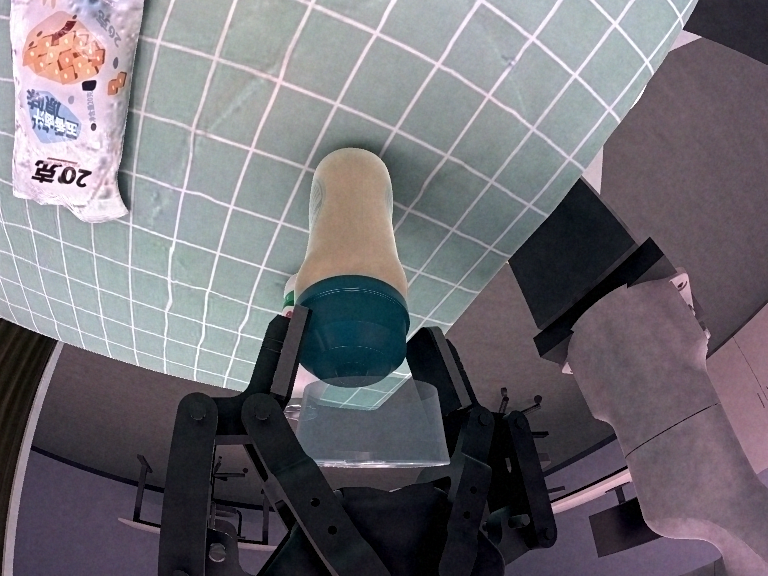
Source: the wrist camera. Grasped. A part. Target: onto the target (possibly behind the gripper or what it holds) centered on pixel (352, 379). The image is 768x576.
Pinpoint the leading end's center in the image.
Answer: (370, 393)
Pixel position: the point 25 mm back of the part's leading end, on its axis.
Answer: (370, 462)
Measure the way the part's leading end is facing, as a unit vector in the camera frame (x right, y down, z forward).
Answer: [-0.01, -0.87, 0.49]
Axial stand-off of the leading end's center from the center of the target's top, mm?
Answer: 6.4 mm
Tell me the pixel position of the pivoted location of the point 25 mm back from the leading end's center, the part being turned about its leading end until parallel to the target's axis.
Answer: (375, 459)
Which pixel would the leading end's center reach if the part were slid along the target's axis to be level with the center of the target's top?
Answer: (369, 378)
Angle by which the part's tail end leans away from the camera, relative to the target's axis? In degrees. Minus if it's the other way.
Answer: 15
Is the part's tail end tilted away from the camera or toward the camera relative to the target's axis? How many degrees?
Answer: away, 15 degrees
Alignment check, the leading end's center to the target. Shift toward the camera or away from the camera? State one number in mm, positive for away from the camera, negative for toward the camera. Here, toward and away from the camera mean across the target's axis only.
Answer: -0.1
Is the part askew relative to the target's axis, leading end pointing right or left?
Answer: right
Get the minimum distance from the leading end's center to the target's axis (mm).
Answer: 6.4 mm
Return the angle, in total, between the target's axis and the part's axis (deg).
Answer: 15 degrees
